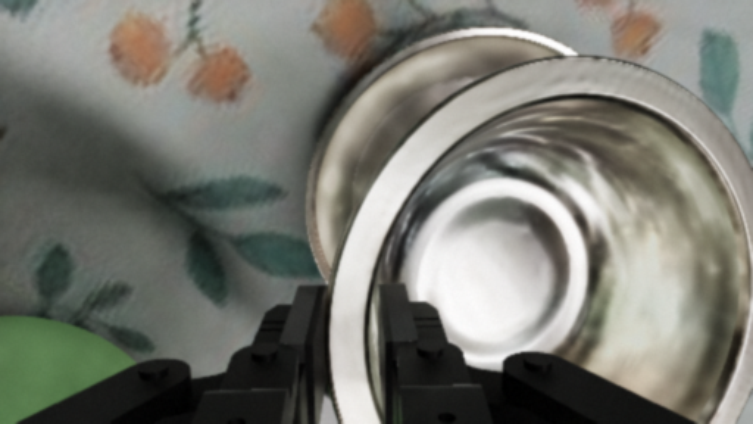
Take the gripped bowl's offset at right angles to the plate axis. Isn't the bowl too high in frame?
No
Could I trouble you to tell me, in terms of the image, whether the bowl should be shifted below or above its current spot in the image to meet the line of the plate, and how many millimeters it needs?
Above, 5.2 mm
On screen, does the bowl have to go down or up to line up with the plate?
Up
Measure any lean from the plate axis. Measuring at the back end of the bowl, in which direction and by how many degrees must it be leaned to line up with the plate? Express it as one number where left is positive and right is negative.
+8°
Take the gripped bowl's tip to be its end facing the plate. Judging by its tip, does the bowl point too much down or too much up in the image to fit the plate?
down
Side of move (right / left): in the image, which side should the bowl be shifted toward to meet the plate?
Right
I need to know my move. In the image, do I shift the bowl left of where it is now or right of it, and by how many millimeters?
Right of it, 10.1 mm
